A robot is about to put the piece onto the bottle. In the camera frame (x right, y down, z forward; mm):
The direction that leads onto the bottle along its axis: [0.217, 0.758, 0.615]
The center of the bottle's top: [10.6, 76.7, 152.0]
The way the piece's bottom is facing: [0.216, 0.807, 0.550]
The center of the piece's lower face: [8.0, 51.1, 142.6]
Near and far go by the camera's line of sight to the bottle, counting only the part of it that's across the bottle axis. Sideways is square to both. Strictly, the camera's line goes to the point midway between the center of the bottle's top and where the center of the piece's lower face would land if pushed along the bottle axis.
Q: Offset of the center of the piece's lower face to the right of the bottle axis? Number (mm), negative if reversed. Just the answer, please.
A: 5
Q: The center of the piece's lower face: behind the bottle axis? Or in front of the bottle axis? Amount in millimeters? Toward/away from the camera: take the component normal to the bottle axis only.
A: Behind, 8 mm
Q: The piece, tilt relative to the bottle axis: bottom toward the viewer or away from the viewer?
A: Toward
